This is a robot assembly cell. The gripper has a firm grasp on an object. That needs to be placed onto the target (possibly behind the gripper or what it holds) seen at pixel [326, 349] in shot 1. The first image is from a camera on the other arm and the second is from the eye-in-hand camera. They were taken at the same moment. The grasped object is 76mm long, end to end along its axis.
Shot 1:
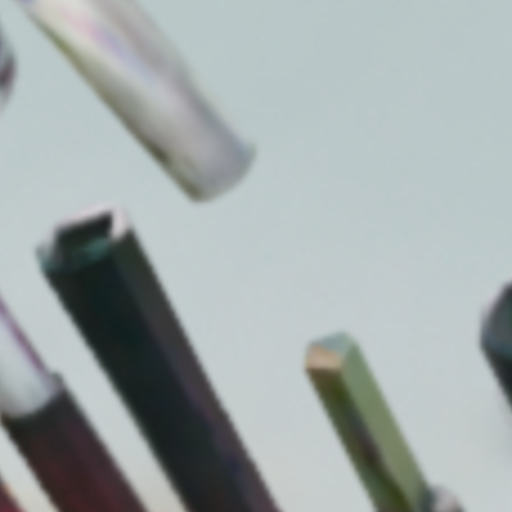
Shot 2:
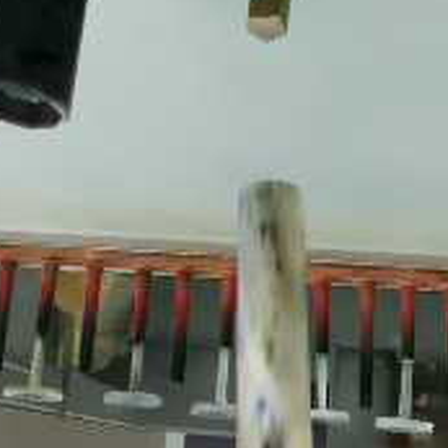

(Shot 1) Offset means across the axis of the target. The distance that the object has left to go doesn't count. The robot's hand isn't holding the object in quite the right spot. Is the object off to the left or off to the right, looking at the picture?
It's off to the left.
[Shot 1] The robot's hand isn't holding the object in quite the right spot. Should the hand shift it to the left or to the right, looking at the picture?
It should shift it to the right.
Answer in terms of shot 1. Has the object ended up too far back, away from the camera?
Yes
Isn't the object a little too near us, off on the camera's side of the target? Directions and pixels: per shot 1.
No
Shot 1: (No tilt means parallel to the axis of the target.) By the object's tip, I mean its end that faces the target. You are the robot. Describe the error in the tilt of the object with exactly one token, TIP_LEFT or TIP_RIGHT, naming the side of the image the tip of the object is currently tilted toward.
TIP_RIGHT
